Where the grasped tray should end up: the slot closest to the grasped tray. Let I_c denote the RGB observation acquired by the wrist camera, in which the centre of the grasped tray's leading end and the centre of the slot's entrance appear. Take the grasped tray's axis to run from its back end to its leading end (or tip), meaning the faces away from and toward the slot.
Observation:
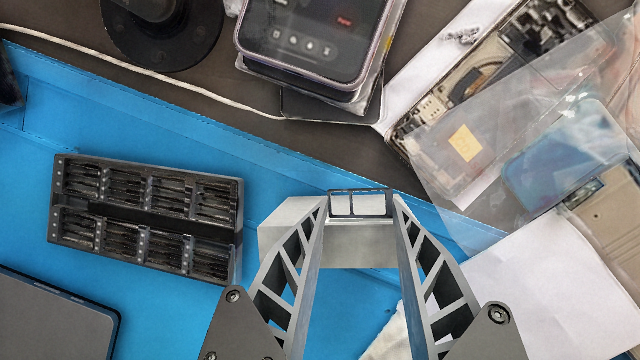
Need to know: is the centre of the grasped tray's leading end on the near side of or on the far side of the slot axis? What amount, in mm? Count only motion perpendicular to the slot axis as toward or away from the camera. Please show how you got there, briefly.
Leading end at (361, 219), slot at (361, 220)
Gap along the axis ≈ 5.7 mm
Pushed straight in, it lands at (361, 230)
Its miss has a component of 10.5 px to the near side
Scale that way ≈ 0.58 px/mm
Offset = 10.5 / 0.58 = 18.1 mm
Final answer: 18.1 mm to the near side
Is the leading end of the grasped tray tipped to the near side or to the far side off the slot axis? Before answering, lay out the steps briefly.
If it were straight, the grasped tray would be seen about 74° from end-on
It's seen about 89° from end-on
Its back end leans 89 - 74 = 15° to the far side, so its leading end points to the near side
Final answer: Near side
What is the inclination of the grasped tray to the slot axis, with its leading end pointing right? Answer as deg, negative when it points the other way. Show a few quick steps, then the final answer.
Leading end at (361, 219)
10 mm back along its center line: (360, 197)
If it were straight, that would be at (360, 198)
The difference has a component of 0.0 px left
At about 2.15 px/mm, that's 0.0 / 2.15 = 0.0 mm
Its back end leans asin(0.0 / 10) = 0° that way
Final answer: 0
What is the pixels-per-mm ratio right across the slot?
1.9
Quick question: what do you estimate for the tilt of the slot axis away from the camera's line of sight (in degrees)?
74
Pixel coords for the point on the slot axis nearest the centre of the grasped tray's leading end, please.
(361, 209)
